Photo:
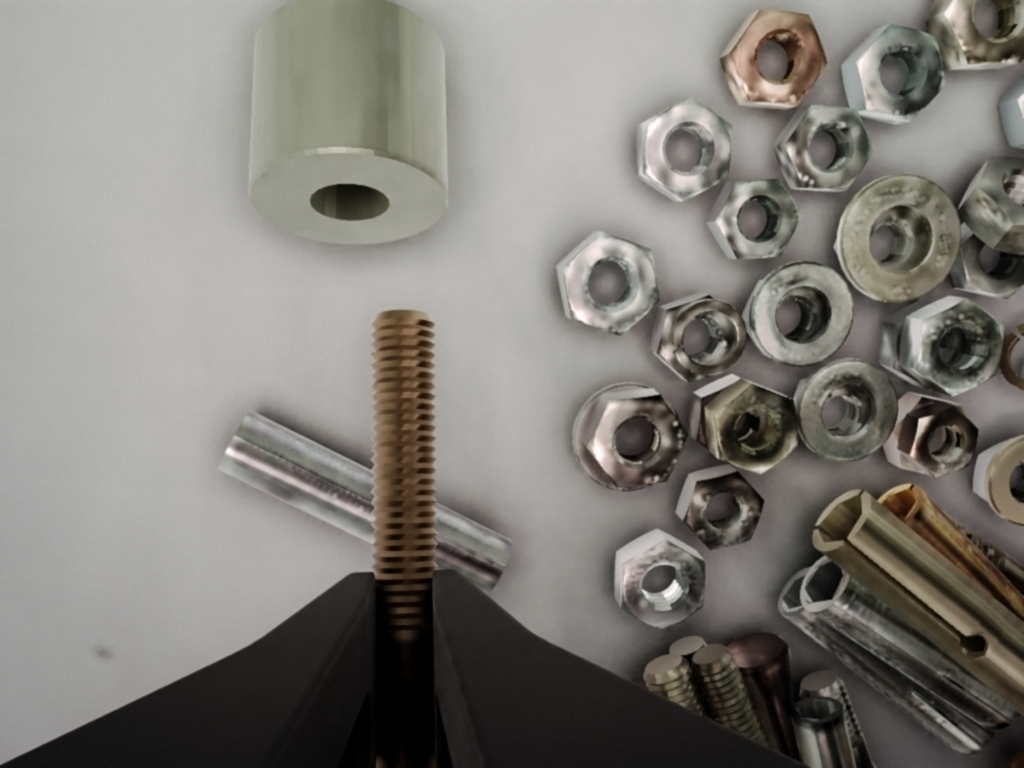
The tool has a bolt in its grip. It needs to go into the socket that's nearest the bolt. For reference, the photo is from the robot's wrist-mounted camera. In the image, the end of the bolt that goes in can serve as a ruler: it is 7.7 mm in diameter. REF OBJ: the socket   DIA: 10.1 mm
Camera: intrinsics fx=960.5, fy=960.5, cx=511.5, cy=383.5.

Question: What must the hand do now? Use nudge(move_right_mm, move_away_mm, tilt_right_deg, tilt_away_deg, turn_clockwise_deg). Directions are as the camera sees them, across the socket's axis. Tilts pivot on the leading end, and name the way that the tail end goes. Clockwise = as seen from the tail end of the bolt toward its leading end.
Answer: nudge(-6.5, 3.4, 0, -8, 0)

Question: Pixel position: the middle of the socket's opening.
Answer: (349, 202)

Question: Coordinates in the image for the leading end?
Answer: (402, 315)

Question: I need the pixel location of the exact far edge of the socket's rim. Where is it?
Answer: (350, 220)

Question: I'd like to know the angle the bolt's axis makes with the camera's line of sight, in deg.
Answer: 77 degrees

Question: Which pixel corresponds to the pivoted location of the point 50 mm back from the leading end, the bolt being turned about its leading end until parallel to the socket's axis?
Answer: (406, 756)
